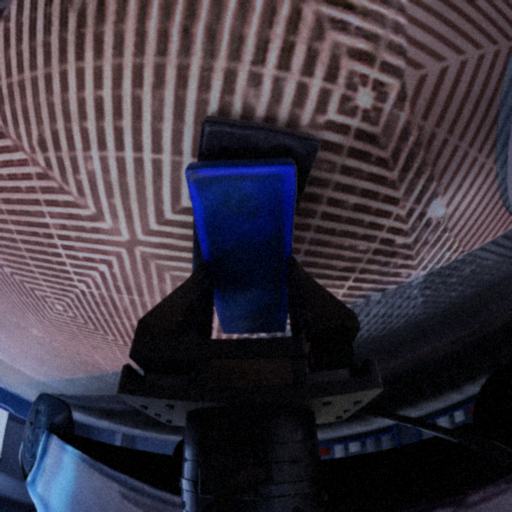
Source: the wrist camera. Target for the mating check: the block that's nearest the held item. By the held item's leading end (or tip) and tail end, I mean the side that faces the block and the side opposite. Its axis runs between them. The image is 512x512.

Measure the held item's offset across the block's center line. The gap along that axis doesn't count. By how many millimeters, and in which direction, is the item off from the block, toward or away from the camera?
13.9 mm away from the camera
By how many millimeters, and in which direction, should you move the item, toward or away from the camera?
13.9 mm toward the camera
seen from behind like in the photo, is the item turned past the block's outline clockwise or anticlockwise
anticlockwise
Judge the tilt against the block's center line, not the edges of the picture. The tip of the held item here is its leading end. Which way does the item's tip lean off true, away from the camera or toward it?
Away
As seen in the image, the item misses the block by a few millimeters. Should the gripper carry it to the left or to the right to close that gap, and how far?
To the left, 5.8 mm
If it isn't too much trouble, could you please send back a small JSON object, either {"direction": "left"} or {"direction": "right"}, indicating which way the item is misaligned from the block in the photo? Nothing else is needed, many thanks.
{"direction": "right"}
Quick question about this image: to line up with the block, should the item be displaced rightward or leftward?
It should be displaced leftward.
